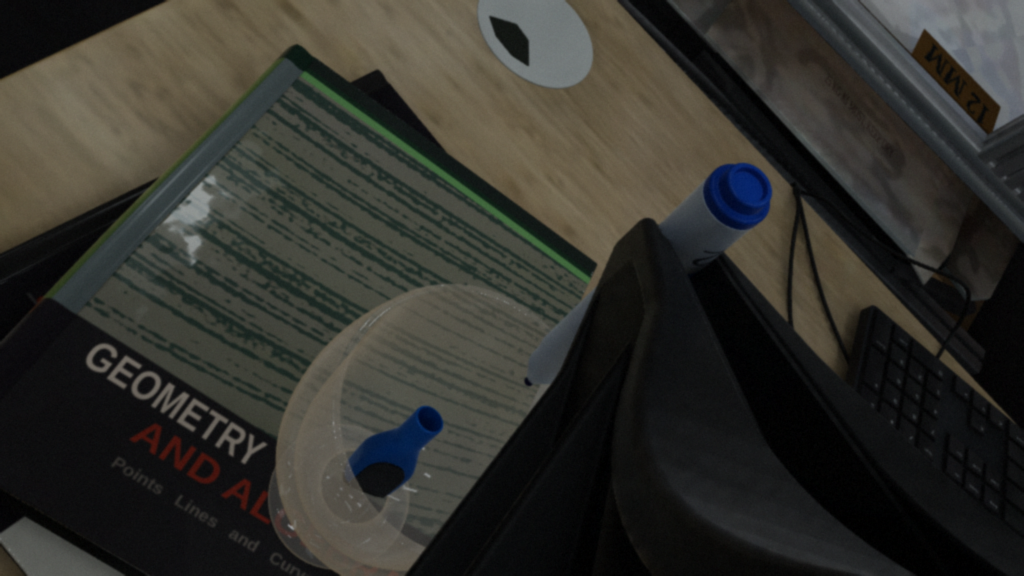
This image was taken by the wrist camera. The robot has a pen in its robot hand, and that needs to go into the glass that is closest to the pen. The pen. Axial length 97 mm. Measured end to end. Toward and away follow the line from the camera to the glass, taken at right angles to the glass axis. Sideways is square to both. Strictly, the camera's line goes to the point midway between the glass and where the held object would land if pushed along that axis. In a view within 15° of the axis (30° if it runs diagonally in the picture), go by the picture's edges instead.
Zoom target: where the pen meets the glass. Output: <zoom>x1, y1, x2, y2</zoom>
<zoom>280, 110, 740, 570</zoom>
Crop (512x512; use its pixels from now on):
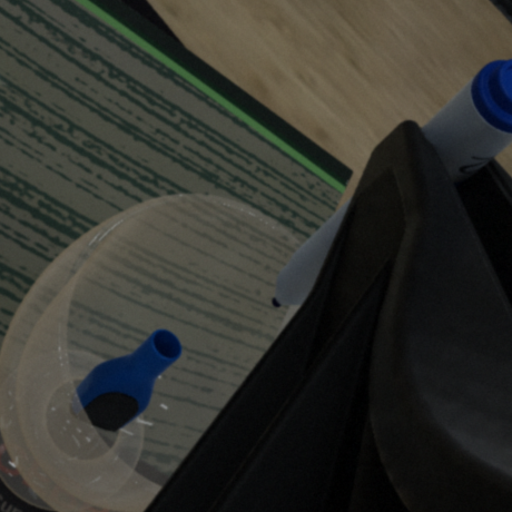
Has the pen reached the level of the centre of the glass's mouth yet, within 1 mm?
No
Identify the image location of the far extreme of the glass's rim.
[320, 278]
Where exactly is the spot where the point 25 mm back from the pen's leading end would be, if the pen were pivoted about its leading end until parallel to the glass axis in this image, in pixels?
[334, 268]
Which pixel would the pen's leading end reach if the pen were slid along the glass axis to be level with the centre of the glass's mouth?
[218, 337]
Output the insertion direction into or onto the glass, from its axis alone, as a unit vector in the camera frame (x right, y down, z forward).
[-0.45, 0.37, 0.81]
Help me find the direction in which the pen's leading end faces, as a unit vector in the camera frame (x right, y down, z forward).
[-0.31, 0.39, 0.86]
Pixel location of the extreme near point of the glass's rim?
[87, 417]
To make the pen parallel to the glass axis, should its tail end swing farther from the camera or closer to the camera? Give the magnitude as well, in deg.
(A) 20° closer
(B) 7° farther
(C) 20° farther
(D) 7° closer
B
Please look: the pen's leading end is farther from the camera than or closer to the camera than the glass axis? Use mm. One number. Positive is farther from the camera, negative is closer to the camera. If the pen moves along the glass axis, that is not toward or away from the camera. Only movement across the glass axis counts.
1
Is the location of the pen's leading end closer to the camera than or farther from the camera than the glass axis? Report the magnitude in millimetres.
1 mm farther
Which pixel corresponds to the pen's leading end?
[275, 303]
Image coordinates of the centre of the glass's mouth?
[215, 341]
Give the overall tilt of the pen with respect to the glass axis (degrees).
8
